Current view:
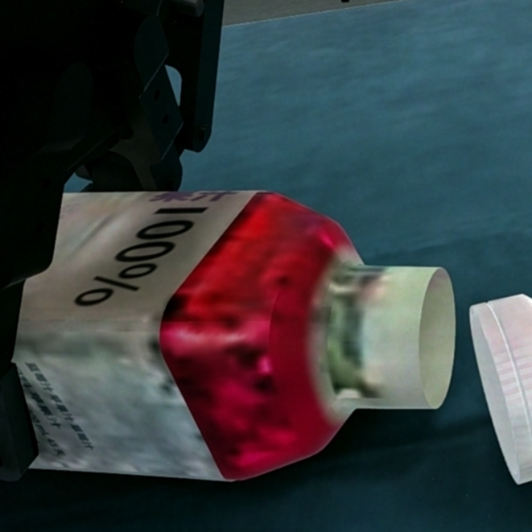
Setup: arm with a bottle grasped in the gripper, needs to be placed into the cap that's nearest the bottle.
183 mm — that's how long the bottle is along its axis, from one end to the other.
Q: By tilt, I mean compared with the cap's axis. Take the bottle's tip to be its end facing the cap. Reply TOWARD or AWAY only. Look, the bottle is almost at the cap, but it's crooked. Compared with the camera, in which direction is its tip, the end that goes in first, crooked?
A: TOWARD

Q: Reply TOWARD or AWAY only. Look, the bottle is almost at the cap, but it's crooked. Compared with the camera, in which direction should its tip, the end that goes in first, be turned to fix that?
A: AWAY

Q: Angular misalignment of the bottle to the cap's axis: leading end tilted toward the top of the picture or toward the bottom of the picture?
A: down

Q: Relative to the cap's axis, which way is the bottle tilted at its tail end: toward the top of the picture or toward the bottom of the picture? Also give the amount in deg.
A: up, 15.7°

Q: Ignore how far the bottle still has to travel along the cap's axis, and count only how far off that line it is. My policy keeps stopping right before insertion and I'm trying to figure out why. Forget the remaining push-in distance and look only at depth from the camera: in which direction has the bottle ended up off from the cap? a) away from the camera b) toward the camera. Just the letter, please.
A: a

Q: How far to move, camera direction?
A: 15 mm toward the camera.

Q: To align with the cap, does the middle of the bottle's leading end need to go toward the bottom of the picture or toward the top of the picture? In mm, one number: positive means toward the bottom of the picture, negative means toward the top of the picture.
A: 15

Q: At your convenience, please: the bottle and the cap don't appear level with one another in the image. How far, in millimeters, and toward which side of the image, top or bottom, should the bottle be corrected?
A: Toward the bottom, 15 mm
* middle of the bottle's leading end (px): (440, 337)
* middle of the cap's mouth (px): (494, 393)
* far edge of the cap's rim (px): (486, 392)
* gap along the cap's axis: 8 mm
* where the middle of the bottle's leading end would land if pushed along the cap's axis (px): (471, 329)
